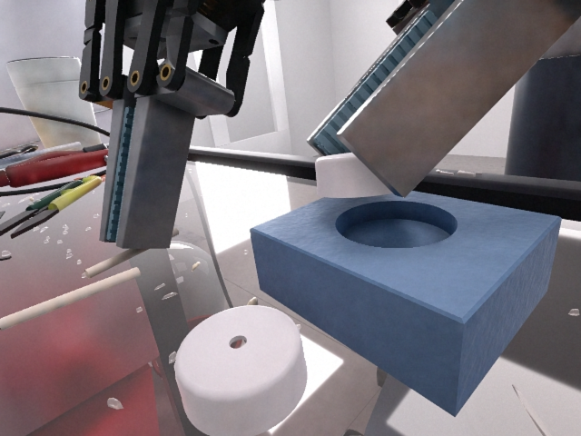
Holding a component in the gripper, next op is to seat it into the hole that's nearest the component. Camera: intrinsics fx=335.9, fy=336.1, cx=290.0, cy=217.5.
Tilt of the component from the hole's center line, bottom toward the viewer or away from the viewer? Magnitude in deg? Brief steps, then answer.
If it were straight, the component would be seen about 72° from end-on
It's seen about 82° from end-on
Its upper end leans 82 - 72 = 10° away from the viewer, so its bottom points toward the viewer
Answer: 10° toward

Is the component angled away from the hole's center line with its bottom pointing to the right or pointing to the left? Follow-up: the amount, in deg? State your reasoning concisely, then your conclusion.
Bottom at (364, 189)
10 mm back along its center line: (362, 157)
If it were straight, that would be at (363, 158)
The difference has a component of 1.3 px to the left
At about 3.29 px/mm, that's 1.3 / 3.29 = 0.4 mm
Its upper end leans asin(0.4 / 10) = 2° that way, so its bottom points to the right
Answer: 2° right

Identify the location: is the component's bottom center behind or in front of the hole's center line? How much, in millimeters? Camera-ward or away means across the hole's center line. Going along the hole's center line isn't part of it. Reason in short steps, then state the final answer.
Bottom at (364, 189), hole at (393, 220)
Gap along the axis ≈ 7.9 mm
Pushed straight in, it lands at (365, 211)
Its miss has a component of 9.6 px away from the viewer
Scale that way ≈ 1.23 px/mm
Offset = 9.6 / 1.23 = 7.8 mm
Answer: 7.8 mm behind
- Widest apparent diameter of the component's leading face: 98 px
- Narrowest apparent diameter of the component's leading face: 14 px
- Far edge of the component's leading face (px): (366, 183)
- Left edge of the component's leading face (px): (317, 192)
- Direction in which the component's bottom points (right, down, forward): [0.12, 0.97, 0.20]
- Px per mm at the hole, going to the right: 3.5
